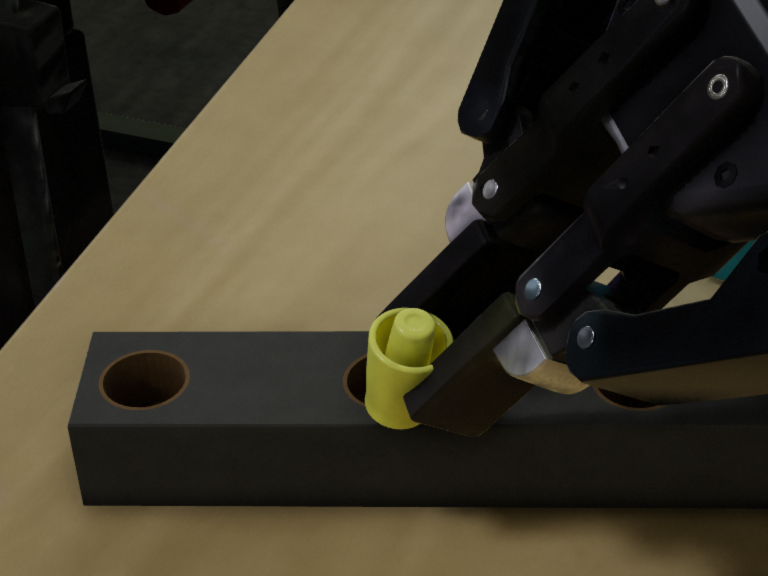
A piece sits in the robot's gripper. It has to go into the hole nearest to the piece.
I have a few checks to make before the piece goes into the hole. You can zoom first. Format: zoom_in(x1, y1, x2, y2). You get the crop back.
zoom_in(300, 240, 590, 530)
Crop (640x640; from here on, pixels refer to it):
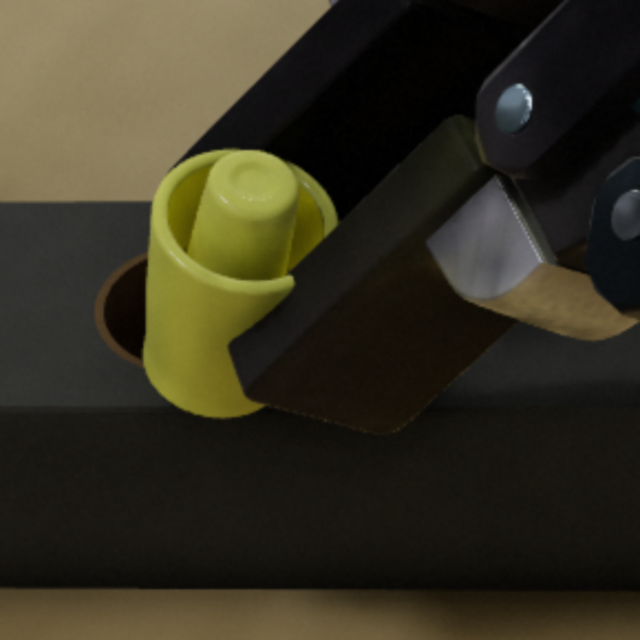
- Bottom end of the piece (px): (214, 360)
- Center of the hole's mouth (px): (196, 307)
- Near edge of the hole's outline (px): (199, 369)
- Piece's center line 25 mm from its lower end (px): (250, 202)
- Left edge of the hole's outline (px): (103, 312)
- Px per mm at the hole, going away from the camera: 6.3
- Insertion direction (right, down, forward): [0.04, 0.78, 0.62]
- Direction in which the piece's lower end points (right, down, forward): [-0.13, 0.66, 0.73]
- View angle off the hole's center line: 49°
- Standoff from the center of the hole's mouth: 4.4 mm
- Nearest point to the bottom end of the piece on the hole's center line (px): (194, 275)
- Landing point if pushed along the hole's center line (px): (216, 392)
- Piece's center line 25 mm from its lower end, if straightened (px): (204, 171)
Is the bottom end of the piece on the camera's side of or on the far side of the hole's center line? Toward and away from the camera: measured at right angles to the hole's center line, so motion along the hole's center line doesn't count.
Camera's side
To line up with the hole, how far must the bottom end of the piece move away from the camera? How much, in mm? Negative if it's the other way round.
+13.4
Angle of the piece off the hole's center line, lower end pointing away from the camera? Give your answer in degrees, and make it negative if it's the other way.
+10
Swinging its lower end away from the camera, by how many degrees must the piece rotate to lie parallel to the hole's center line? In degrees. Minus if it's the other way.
-10
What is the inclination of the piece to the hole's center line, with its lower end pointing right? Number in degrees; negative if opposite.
-10
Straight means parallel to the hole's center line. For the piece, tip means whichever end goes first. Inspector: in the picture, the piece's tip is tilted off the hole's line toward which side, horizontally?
Left
